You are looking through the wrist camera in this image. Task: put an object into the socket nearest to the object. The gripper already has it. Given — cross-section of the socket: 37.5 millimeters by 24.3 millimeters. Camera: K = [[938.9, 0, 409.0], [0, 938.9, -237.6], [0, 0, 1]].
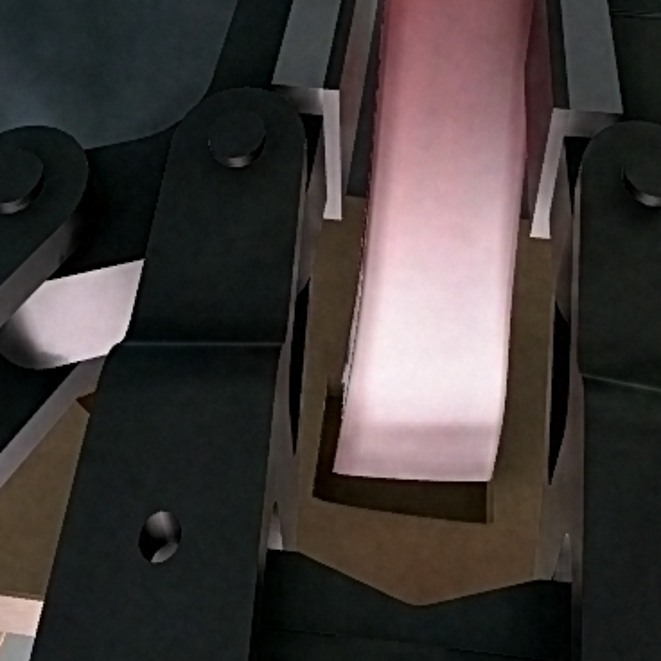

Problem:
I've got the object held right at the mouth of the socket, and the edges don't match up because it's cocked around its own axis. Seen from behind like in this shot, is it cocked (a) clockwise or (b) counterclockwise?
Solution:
b
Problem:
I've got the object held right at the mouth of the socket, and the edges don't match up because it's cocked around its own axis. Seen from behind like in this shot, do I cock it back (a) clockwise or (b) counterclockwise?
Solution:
a
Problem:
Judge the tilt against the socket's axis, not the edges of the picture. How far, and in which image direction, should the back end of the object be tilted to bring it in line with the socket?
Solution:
3.1° to the right
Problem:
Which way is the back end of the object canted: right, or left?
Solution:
It's canted left.
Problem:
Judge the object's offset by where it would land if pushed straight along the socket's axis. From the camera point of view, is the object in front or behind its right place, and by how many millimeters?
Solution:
Behind, 1.9 mm
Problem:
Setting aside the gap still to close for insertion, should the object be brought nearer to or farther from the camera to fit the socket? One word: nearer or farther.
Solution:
nearer
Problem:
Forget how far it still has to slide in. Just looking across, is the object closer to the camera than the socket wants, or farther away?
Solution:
farther away
